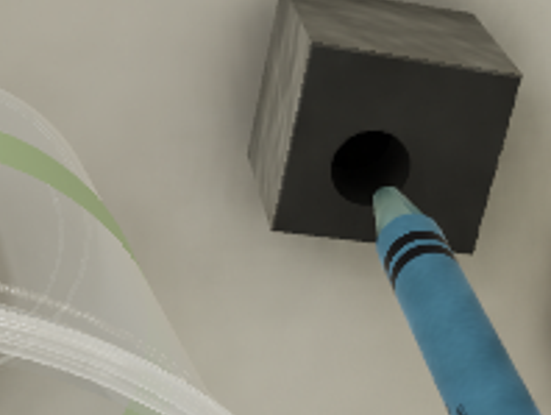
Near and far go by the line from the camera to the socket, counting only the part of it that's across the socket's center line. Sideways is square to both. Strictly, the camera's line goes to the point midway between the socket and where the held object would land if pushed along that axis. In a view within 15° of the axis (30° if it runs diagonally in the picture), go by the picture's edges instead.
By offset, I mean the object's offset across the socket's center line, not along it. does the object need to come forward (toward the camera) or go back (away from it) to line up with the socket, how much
back, 6.7 mm
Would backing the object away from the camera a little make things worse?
No
